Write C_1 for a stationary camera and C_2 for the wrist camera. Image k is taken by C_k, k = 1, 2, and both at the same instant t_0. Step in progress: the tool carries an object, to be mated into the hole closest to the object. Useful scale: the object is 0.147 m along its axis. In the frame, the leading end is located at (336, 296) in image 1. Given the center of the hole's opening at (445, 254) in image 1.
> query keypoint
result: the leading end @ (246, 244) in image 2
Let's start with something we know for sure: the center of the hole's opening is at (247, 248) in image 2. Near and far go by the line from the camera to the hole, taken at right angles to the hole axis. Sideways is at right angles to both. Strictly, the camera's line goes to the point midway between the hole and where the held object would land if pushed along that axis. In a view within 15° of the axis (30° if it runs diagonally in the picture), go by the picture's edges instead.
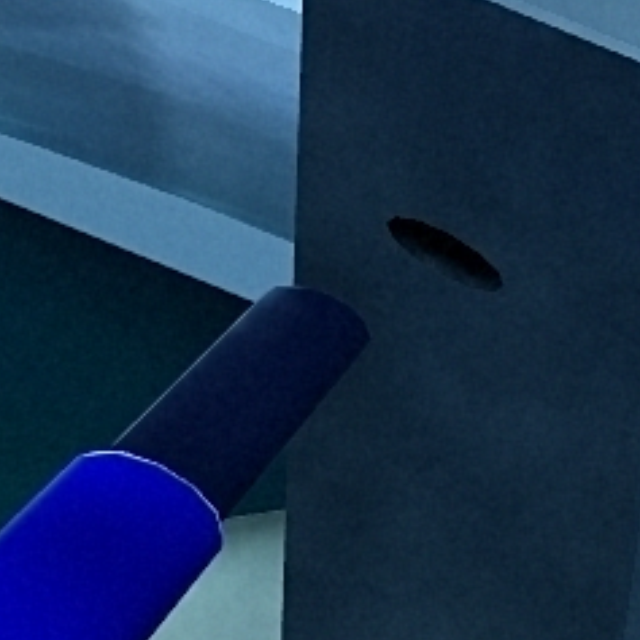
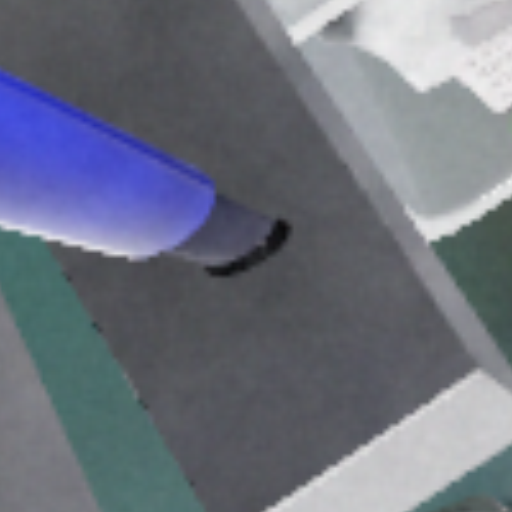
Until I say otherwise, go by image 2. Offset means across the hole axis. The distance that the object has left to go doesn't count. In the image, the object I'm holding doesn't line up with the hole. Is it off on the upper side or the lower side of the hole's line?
lower

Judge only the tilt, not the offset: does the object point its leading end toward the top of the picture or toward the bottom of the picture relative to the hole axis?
up

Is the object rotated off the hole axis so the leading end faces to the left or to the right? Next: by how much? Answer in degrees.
right, 2°

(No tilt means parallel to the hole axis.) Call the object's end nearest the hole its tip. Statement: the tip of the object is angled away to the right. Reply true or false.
true

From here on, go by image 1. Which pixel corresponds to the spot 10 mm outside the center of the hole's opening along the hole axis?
(357, 345)

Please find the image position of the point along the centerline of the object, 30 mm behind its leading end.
(45, 615)

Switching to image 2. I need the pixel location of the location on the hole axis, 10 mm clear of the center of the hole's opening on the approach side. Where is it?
(212, 224)

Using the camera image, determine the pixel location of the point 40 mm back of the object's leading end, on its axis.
(66, 178)

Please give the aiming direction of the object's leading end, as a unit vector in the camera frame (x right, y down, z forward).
[0.39, 0.13, 0.91]

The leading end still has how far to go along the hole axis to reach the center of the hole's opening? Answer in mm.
10 mm

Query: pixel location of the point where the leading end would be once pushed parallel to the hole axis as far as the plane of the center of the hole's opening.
(280, 268)

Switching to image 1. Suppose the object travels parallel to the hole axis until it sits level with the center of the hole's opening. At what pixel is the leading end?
(426, 205)
